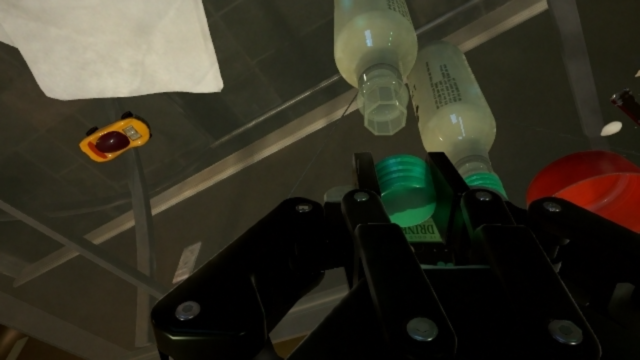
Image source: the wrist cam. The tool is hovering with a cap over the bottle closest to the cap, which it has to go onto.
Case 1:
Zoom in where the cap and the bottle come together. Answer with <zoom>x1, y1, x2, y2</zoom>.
<zoom>310, 70, 470, 230</zoom>
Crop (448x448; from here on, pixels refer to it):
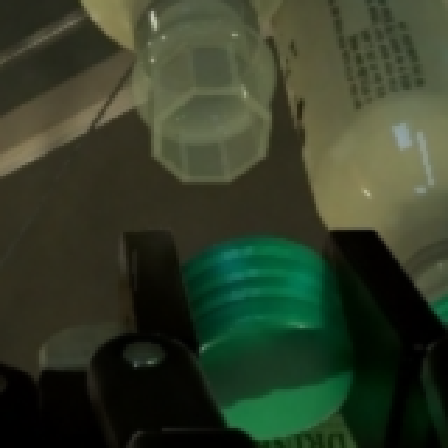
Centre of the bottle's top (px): [211, 136]
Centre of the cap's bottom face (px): [248, 298]
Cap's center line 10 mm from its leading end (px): [257, 347]
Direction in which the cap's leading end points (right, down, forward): [0.02, -0.71, 0.71]
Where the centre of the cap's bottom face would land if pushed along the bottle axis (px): [227, 166]
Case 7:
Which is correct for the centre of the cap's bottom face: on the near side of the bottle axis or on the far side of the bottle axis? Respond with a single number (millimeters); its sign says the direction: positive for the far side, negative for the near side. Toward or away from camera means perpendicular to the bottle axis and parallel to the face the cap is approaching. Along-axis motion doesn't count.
+6.5
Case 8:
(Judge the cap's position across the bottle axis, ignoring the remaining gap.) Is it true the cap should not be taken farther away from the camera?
Yes
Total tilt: 1 degree
